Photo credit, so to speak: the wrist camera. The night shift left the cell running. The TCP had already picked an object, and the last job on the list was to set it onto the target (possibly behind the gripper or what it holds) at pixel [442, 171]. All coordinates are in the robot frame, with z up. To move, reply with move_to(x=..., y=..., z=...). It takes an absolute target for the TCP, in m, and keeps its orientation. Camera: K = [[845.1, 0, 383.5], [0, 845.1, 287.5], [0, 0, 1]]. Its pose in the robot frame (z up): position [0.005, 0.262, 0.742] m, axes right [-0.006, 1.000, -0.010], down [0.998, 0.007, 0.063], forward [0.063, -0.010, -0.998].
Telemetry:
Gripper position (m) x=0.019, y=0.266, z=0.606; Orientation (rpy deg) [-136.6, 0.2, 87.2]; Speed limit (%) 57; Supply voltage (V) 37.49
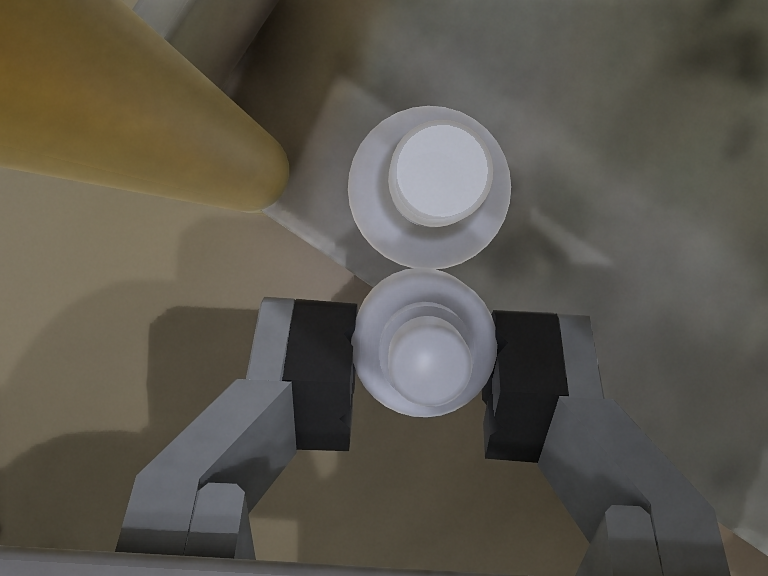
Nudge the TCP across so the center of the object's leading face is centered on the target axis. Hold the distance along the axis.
move_to(x=-0.008, y=0.269, z=0.606)
